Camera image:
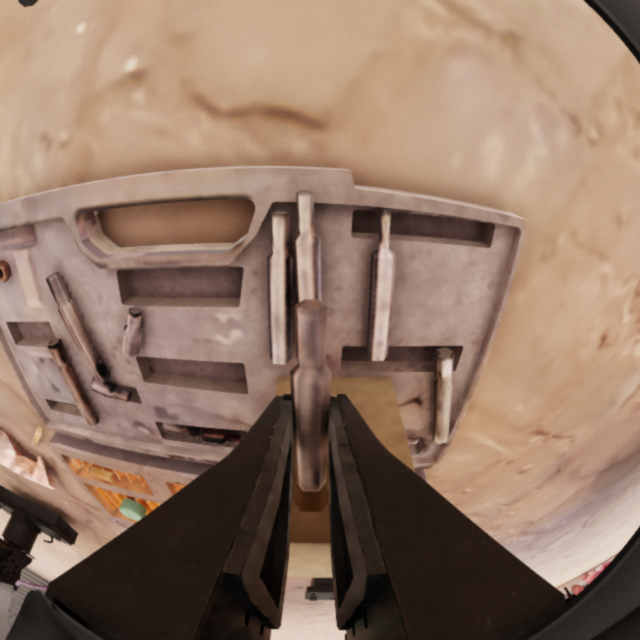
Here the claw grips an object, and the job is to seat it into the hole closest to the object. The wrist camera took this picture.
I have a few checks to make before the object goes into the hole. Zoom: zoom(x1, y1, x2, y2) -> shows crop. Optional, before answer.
zoom(250, 410, 390, 550)
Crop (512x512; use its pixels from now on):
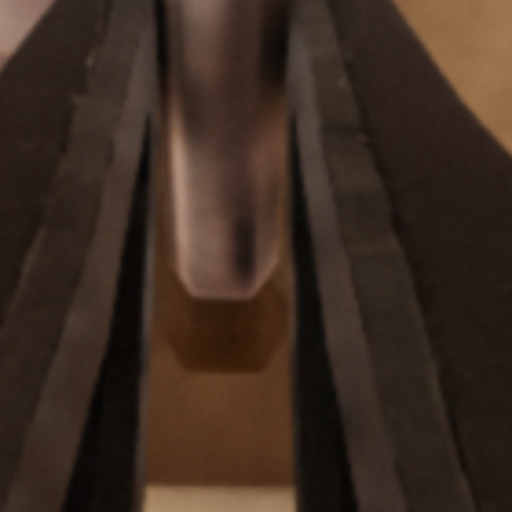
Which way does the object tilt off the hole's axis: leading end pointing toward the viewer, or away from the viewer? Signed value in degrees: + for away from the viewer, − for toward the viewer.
-2
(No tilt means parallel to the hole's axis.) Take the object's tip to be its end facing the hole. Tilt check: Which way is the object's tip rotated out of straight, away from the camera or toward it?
The tip is rotated 2° toward the camera.
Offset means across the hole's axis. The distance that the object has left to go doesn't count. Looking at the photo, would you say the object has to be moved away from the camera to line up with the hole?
No
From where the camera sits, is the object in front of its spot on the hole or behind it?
behind
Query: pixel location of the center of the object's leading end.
(223, 263)
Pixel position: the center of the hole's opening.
(224, 316)
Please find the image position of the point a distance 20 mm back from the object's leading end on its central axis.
(222, 148)
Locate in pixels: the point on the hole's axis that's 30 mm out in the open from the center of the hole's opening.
(224, 156)
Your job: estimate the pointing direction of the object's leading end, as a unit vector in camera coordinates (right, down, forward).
[-0.02, 0.88, 0.48]
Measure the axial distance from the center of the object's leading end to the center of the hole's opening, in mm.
5.8 mm
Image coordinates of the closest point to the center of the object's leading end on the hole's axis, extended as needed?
(224, 290)
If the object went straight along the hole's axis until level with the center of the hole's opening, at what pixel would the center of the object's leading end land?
(223, 289)
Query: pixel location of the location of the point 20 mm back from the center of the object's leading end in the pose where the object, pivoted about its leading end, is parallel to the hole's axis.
(223, 153)
